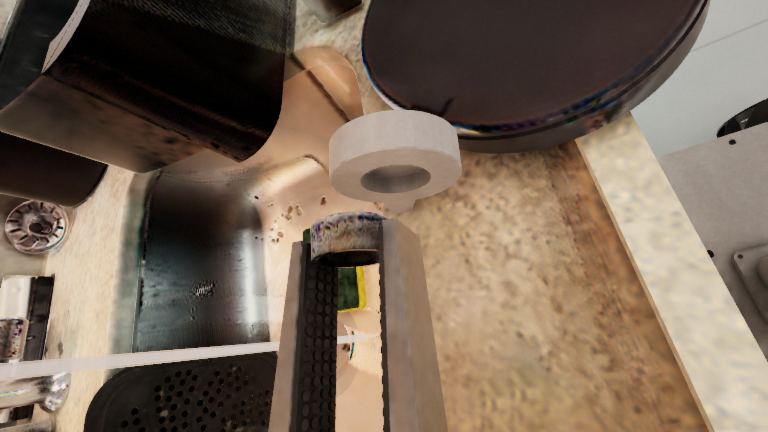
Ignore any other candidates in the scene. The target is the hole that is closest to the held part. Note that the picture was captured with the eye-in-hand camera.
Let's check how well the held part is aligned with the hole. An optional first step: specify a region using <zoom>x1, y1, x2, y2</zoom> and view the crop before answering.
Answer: <zoom>200, 50, 480, 330</zoom>
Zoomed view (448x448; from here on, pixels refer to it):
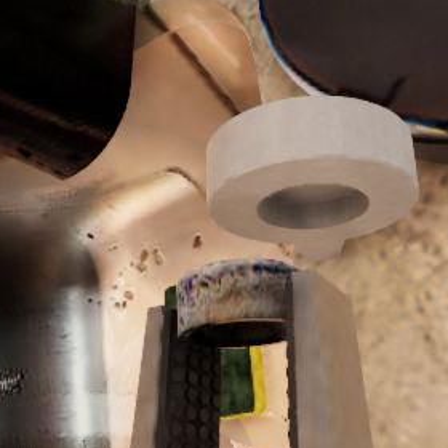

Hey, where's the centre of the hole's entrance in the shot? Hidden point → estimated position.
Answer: (312,208)

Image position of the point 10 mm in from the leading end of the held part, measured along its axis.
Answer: (244,319)

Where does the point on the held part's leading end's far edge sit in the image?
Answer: (246,292)

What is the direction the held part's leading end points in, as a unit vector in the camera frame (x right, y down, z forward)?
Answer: [-0.09, -0.95, 0.29]

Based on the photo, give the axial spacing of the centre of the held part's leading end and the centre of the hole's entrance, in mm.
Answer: 23

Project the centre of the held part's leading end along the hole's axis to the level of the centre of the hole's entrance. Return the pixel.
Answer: (238,187)

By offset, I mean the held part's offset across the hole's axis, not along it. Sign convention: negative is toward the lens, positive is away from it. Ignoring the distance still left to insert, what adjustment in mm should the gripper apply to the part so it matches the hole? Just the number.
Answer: 15

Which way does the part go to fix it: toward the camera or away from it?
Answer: Away from the camera, 15 mm.

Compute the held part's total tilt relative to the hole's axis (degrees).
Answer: 2
